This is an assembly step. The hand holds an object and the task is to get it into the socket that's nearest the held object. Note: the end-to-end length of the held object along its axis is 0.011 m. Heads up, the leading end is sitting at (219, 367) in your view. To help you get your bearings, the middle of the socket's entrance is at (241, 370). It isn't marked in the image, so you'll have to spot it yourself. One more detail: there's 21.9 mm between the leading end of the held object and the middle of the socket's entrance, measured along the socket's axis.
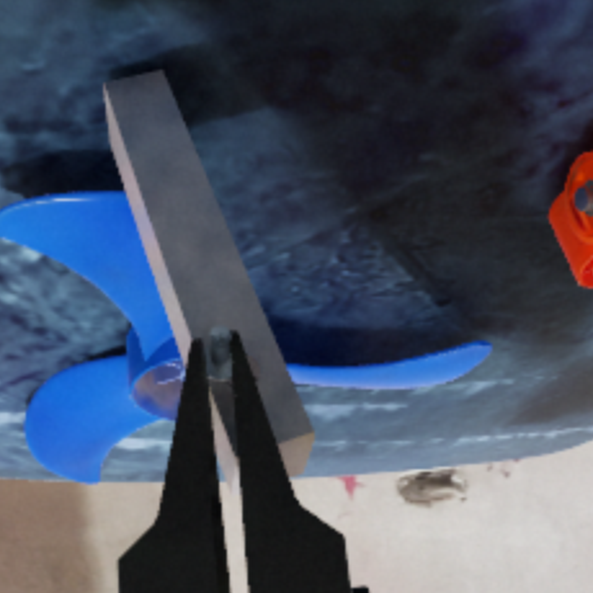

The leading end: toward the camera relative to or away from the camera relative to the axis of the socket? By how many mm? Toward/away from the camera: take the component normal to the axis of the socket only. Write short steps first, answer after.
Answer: Leading end at (219, 367), socket at (241, 370)
Gap along the axis ≈ 21.9 mm
Pushed straight in, it lands at (218, 418)
Its miss has a component of 49.2 px toward the camera
Scale that way ≈ 4.92 px/mm
Offset = 49.2 / 4.92 = 10.0 mm
So: Toward, 10.0 mm
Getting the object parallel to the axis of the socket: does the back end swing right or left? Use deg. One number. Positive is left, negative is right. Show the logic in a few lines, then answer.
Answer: Leading end at (219, 367)
10 mm back along its center line: (220, 336)
If it were straight, that would be at (220, 338)
The difference has a component of 0.2 px right
At about 6.82 px/mm, that's 0.2 / 6.82 = 0.0 mm
Its back end leans asin(0.0 / 10) = 0° that way
So: 0
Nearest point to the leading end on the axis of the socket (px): (246, 313)
